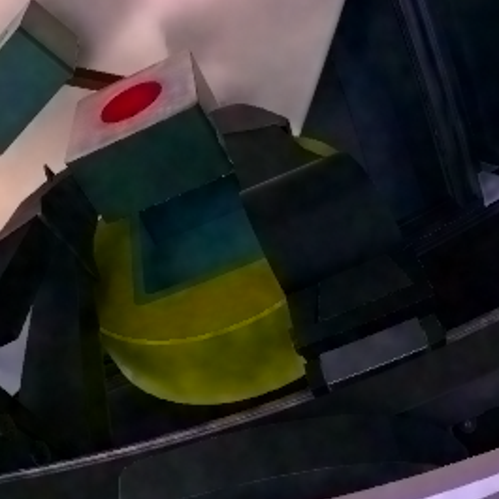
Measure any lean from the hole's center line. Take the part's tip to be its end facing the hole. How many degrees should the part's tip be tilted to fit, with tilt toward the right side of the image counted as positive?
-4°

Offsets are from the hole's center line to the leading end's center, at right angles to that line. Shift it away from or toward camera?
Toward

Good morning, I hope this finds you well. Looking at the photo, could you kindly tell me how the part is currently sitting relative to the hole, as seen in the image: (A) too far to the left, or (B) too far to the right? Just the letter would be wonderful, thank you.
A

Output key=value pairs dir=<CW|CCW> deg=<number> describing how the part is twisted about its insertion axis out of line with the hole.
dir=CW deg=4

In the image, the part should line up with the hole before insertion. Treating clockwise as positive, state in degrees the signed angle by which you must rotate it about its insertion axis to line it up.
-4°

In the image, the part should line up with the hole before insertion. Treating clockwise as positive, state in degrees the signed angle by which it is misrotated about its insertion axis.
+4°
